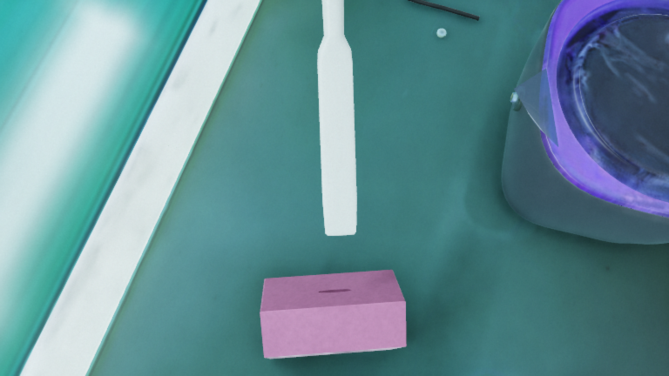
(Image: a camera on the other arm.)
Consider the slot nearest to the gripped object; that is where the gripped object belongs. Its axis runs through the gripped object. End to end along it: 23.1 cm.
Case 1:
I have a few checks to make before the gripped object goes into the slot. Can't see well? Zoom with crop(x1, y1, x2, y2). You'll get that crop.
crop(250, 130, 470, 350)
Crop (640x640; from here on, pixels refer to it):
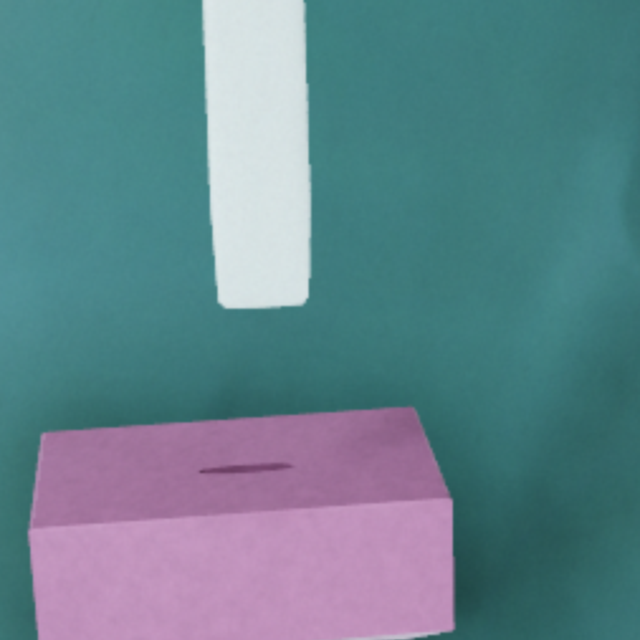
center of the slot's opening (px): (246, 468)
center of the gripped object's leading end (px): (264, 306)
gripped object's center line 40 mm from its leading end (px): (255, 96)
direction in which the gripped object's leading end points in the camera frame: [0.04, 0.95, 0.30]
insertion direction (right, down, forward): [0.05, 0.96, 0.28]
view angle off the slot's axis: 63°
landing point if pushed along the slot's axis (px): (271, 479)
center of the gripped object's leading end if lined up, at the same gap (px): (238, 298)
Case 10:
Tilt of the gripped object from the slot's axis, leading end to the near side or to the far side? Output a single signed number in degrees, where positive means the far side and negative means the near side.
1
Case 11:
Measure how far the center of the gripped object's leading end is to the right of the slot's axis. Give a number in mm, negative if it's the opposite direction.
5
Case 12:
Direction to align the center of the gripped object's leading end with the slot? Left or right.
left
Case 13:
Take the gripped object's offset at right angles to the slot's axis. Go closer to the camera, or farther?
Farther.
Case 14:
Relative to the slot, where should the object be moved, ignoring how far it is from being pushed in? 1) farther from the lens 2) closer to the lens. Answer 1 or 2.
1
